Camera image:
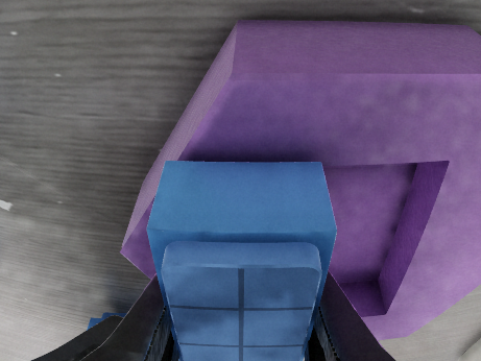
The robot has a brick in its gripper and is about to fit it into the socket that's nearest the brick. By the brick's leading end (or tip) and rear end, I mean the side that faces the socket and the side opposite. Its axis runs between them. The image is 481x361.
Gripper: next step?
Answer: Move the brick 2.85 cm right and 0.80 cm away from the camera. Then slide it straight in.
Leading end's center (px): [242, 260]
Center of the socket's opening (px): [355, 259]
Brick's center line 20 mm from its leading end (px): [241, 329]
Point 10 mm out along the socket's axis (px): [361, 290]
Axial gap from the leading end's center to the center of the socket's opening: 0.23 cm
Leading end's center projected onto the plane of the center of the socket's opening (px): [243, 253]
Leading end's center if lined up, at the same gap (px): [356, 266]
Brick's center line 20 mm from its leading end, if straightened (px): [239, 329]
